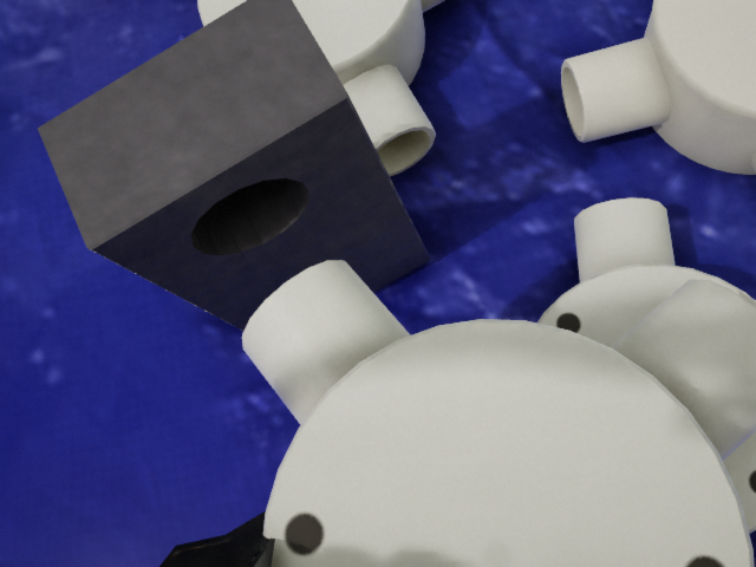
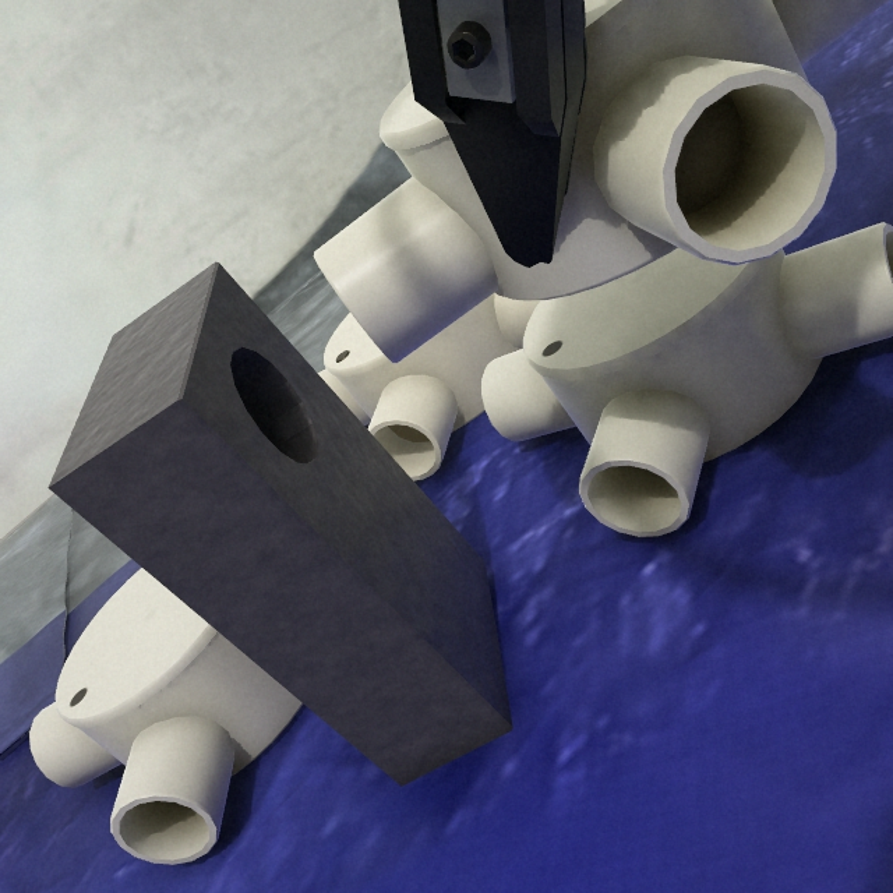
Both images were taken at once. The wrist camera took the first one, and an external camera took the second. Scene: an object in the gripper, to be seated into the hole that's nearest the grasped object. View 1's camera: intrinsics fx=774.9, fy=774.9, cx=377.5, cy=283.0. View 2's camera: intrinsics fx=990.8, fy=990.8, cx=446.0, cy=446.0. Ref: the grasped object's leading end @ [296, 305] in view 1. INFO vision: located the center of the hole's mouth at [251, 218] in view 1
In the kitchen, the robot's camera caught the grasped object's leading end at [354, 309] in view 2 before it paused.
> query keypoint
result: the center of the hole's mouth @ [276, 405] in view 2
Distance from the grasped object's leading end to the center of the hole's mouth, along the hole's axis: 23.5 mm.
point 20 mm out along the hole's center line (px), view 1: [293, 301]
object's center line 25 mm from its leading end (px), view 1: [381, 409]
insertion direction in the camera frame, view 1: [-0.46, -0.83, 0.33]
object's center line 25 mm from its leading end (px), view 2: [466, 226]
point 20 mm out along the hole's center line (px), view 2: [361, 349]
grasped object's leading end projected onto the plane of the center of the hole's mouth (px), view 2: [253, 377]
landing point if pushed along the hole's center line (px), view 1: [244, 203]
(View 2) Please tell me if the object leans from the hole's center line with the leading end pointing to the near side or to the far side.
near side
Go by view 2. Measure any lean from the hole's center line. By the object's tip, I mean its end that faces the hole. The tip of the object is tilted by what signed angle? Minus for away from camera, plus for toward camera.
+11°
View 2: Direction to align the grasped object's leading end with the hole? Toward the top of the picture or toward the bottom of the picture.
down
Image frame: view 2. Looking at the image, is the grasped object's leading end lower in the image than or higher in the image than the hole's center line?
higher
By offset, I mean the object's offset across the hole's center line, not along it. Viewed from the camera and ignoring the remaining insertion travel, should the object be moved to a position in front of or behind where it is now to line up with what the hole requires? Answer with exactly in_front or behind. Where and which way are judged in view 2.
behind
